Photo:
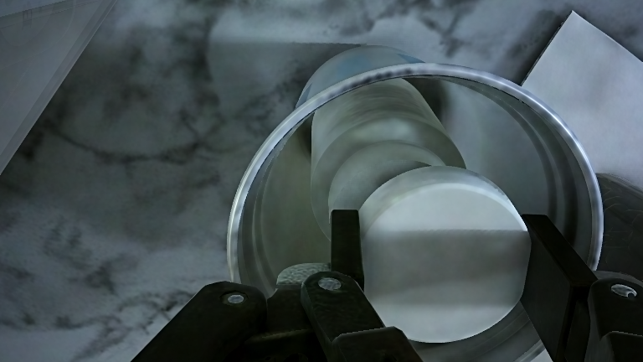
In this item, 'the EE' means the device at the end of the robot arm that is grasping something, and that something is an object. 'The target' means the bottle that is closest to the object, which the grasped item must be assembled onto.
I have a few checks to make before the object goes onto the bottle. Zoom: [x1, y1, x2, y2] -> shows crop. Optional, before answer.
[270, 22, 610, 362]
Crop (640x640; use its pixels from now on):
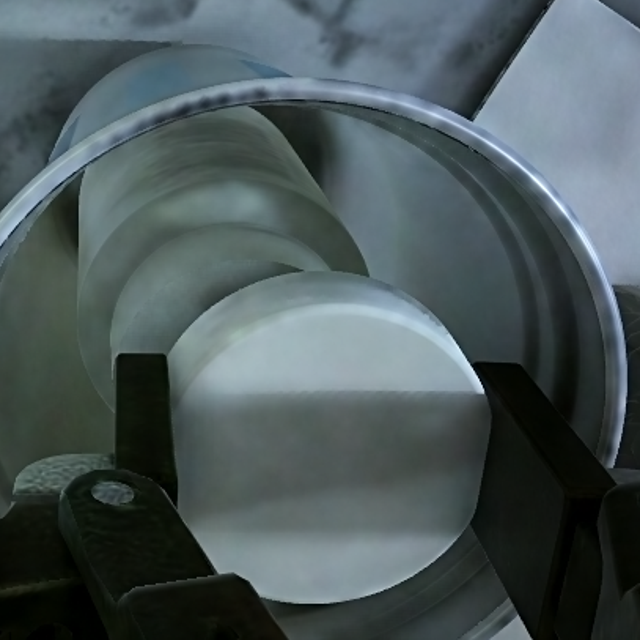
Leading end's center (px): (308, 420)
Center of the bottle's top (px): (241, 381)
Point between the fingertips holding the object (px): (307, 413)
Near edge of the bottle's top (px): (201, 265)
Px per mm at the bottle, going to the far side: 5.7
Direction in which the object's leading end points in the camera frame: [0.00, -0.37, 0.93]
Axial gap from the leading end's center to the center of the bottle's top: 13.1 mm
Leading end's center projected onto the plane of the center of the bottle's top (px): (293, 380)
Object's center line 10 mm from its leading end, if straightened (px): (321, 454)
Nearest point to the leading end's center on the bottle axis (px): (252, 420)

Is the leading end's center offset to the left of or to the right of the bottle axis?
Right
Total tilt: 0.5°
